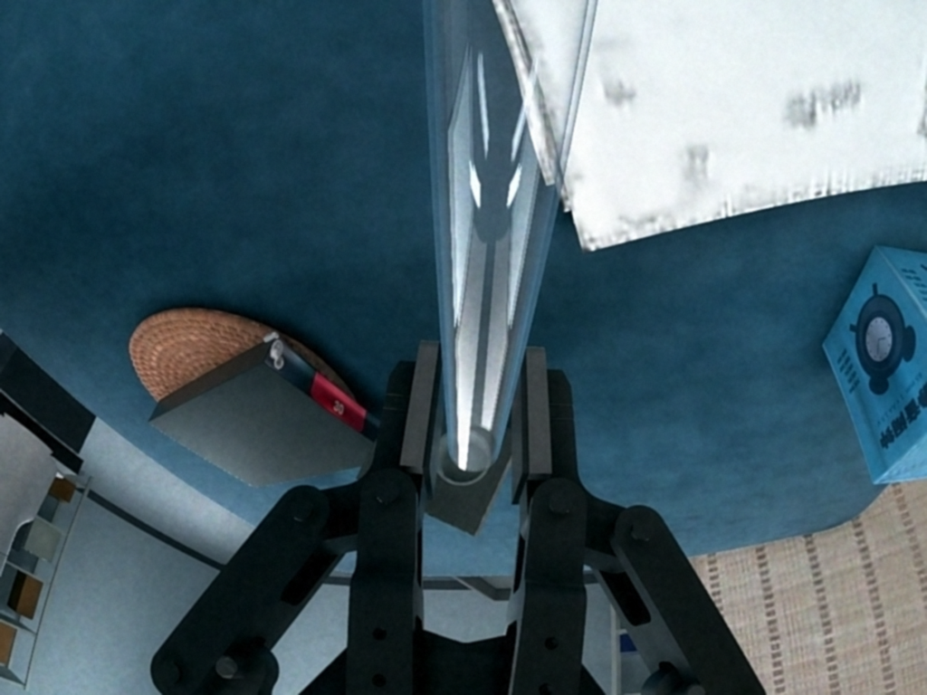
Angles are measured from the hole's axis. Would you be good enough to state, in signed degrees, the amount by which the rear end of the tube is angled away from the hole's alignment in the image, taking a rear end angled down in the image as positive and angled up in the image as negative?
-7°

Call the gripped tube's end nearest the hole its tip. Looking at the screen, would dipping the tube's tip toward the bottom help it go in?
No

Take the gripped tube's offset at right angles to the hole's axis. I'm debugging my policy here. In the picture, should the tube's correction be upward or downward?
Downward

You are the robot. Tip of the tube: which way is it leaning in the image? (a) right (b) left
b

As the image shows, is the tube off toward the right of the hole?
Yes
